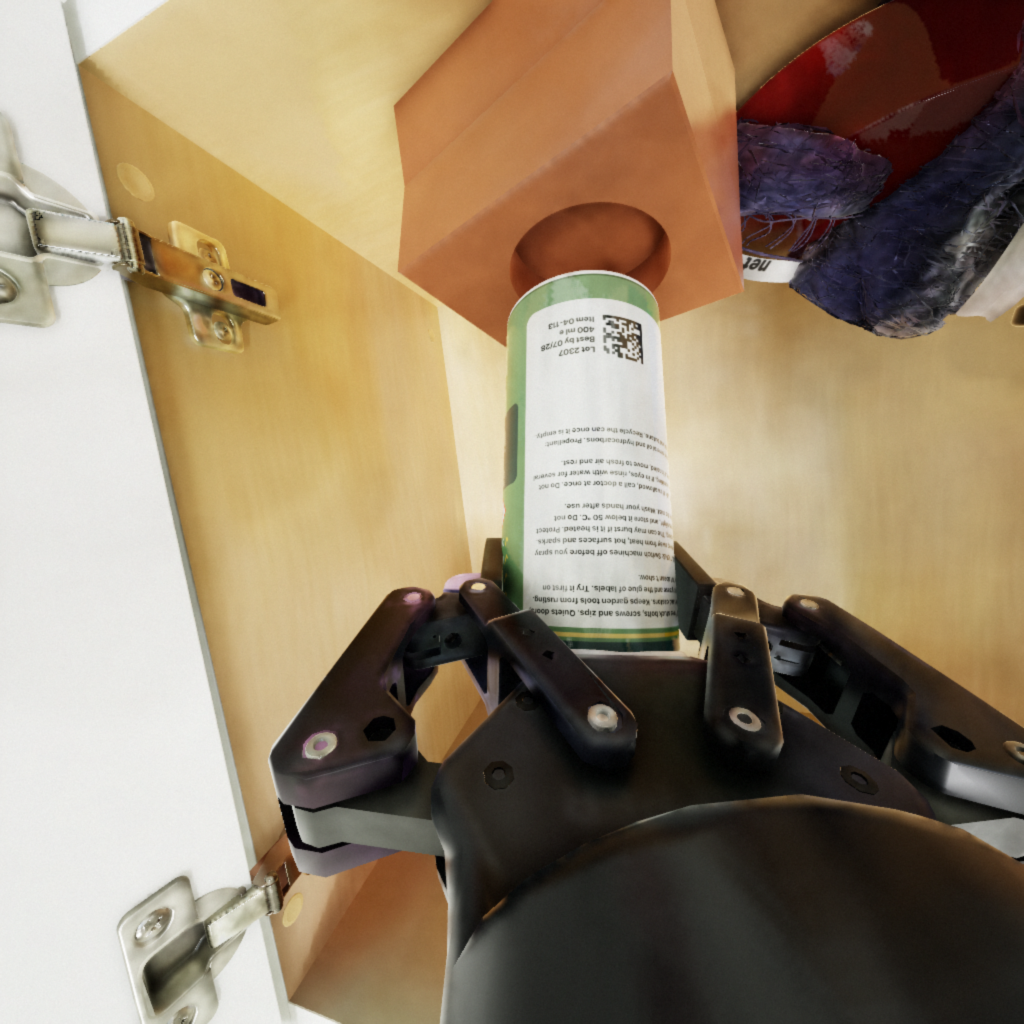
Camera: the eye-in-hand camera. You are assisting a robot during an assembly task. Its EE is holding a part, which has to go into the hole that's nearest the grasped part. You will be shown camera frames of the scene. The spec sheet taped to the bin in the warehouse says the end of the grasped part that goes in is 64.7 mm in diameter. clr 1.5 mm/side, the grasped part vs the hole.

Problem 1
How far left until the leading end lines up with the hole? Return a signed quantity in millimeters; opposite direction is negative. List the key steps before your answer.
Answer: Leading end at (580, 325), hole at (587, 273)
Gap along the axis ≈ 20.9 mm
Pushed straight in, it lands at (581, 281)
Its miss has a component of 6.1 px left
Scale that way ≈ 2.32 px/mm
Offset = 6.1 / 2.32 = 2.6 mm
So: -2.6
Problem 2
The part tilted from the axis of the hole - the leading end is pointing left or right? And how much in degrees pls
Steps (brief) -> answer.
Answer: Leading end at (580, 325)
50 mm back along its center line: (582, 431)
If it were straight, that would be at (579, 434)
The difference has a component of 2.8 px right
At about 2.43 px/mm, that's 2.8 / 2.43 = 1.2 mm
Its tail end leans asin(1.2 / 50) = 1° that way, so its leading end points left
So: 1 degree left
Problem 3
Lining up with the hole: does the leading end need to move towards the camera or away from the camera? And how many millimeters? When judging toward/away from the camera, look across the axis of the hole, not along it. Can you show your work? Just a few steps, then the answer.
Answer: Leading end at (580, 325), hole at (587, 273)
Gap along the axis ≈ 20.9 mm
Pushed straight in, it lands at (581, 281)
Its miss has a component of 8.3 px away from the camera
Scale that way ≈ 1.63 px/mm
Offset = 8.3 / 1.63 = 5.1 mm
So: 5.1 mm towards
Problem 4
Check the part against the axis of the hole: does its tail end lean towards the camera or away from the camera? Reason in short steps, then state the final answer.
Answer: If it were straight, the part would be seen about 57° from end-on
It's seen about 54° from end-on
Its tail end leans 57 - 54 = 3° towards the camera, so its leading end points away from the camera
So: towards
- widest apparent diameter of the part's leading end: 150 px
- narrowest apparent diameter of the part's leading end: 97 px
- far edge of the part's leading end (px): (580, 365)
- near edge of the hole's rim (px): (588, 202)
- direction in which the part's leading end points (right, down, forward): [0.02, -0.98, 0.20]
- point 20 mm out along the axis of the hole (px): (587, 315)
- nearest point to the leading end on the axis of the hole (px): (587, 317)
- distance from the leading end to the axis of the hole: 5.8 mm
